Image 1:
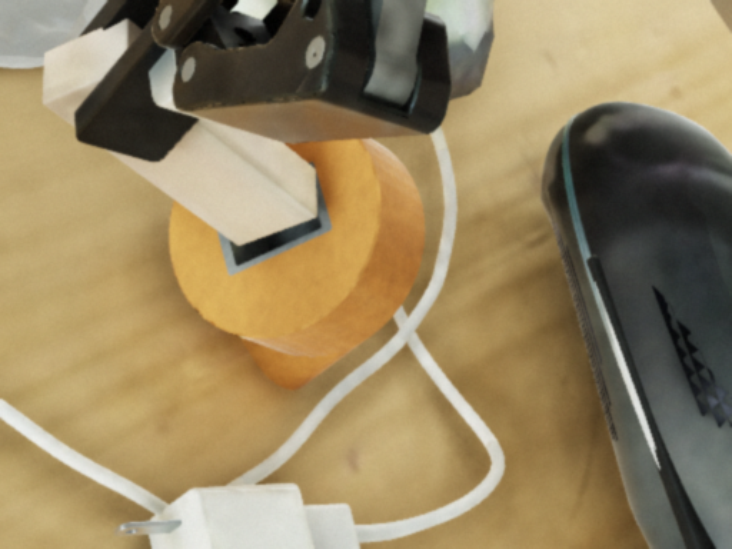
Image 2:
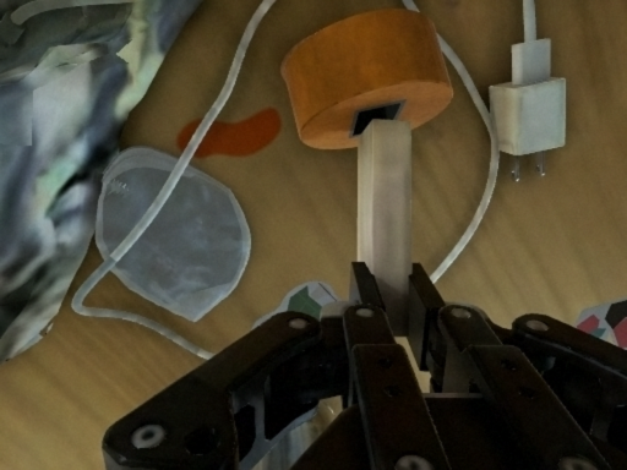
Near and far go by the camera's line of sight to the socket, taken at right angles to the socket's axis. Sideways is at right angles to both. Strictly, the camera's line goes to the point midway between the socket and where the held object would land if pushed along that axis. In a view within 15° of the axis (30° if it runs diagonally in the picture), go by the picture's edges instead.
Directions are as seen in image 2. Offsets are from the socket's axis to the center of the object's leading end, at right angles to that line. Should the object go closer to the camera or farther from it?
Farther
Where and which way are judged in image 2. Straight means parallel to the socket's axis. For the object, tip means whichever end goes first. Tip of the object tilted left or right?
Right
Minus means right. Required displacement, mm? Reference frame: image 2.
2 mm
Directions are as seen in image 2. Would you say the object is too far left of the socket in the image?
No
